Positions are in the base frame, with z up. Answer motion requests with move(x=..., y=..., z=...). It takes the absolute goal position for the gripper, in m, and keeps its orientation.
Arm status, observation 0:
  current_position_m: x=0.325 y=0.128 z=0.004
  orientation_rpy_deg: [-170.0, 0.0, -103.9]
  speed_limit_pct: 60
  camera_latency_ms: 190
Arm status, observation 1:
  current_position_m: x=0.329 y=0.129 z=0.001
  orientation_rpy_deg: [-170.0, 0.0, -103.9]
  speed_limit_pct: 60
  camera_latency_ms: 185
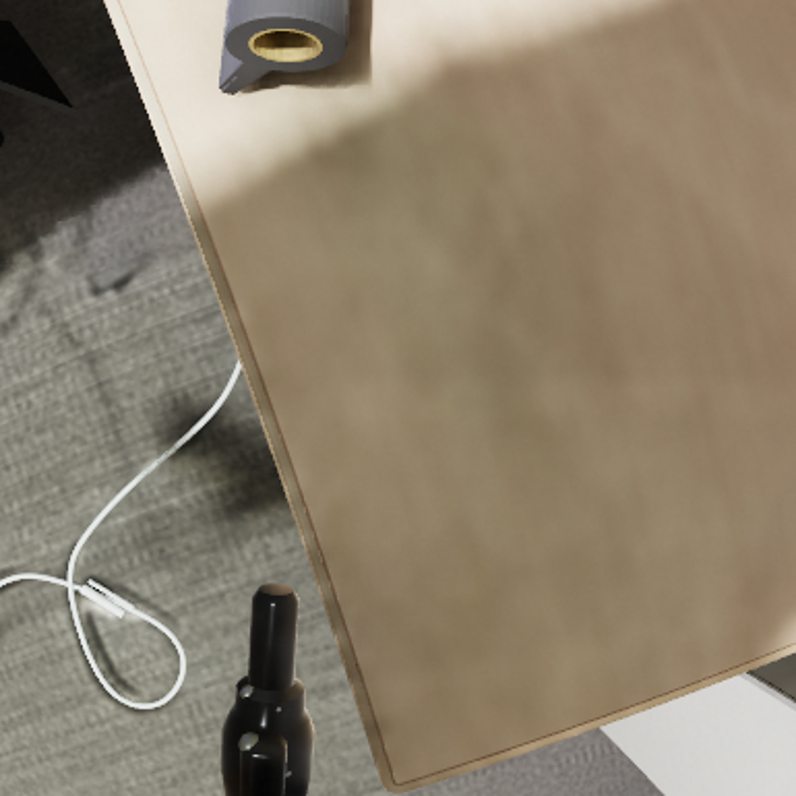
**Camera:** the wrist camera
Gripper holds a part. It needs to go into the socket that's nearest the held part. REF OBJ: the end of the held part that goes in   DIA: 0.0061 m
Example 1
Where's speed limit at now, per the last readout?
60%
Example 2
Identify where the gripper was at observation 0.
x=0.325 y=0.128 z=0.004
